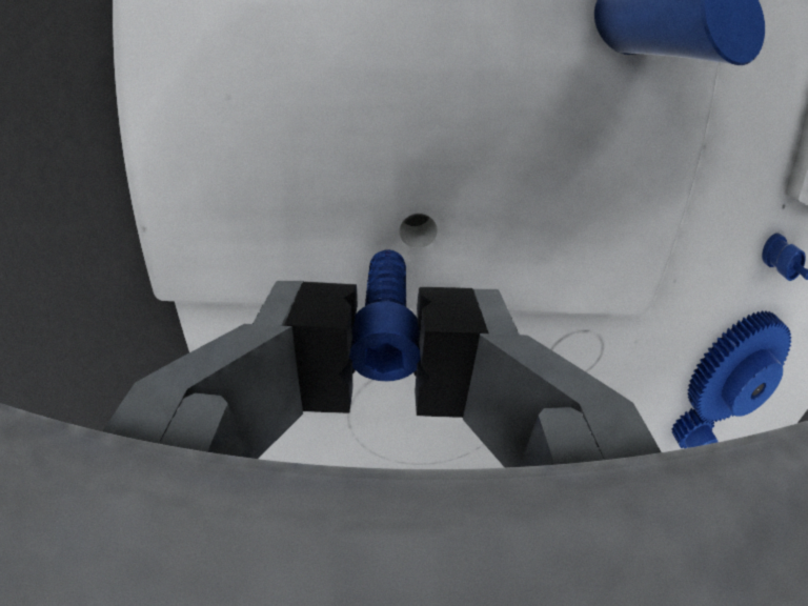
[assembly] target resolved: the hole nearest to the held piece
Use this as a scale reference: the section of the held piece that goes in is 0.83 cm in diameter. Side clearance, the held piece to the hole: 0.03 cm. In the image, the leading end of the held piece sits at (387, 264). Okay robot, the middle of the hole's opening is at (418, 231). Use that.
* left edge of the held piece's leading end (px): (369, 266)
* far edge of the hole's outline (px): (419, 248)
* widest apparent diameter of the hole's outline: 37 px
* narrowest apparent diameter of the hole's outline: 34 px
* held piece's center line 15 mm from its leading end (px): (386, 307)
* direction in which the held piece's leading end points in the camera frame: [-0.01, -0.64, 0.77]
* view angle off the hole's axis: 24°
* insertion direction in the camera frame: [-0.03, -0.55, 0.84]
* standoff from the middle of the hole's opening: 8.4 mm
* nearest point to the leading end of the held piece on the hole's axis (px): (420, 246)
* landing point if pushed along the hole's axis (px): (387, 248)
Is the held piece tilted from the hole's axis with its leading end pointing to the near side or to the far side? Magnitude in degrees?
6° to the near side
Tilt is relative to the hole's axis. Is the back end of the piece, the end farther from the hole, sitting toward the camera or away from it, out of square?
Away from it
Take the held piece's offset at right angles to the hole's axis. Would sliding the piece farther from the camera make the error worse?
Yes
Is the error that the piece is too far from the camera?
Yes
